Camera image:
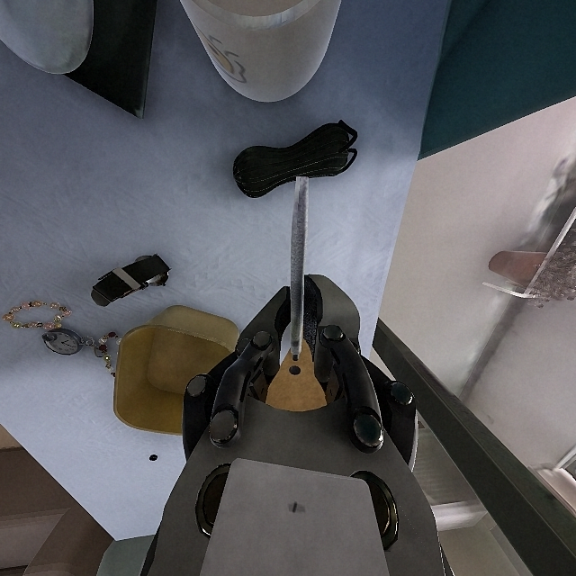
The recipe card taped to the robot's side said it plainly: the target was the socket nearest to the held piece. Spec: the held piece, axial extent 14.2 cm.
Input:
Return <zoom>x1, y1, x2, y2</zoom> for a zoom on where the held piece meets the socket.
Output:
<zoom>250, 310, 350, 410</zoom>
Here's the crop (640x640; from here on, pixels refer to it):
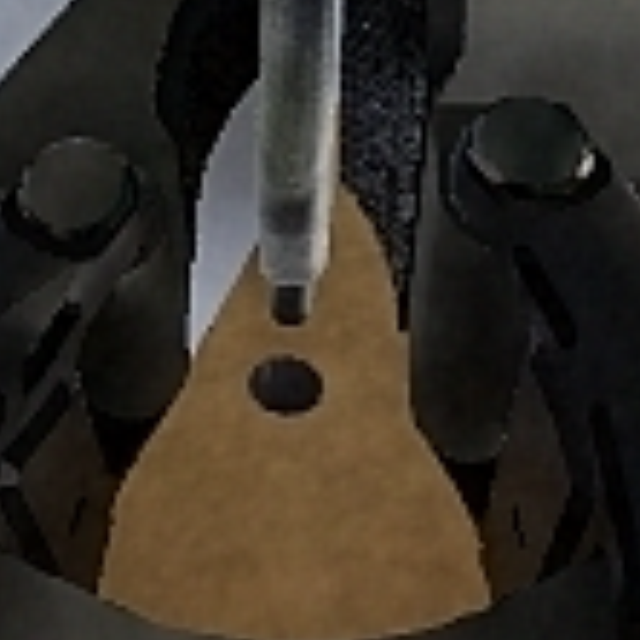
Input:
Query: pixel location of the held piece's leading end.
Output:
[290, 309]
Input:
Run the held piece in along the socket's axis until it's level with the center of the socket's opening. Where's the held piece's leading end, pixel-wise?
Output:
[286, 365]
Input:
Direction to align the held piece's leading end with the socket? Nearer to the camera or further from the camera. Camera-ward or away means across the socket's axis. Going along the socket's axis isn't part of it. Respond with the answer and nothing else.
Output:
Nearer
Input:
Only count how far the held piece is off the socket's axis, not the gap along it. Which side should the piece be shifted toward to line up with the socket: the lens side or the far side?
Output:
the lens side
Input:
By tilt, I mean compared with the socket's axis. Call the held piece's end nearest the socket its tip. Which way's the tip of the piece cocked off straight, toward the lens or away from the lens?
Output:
Away
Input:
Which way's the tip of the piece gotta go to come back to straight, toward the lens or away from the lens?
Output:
Toward
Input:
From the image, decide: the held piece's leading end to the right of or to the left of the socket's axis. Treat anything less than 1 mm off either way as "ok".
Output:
ok
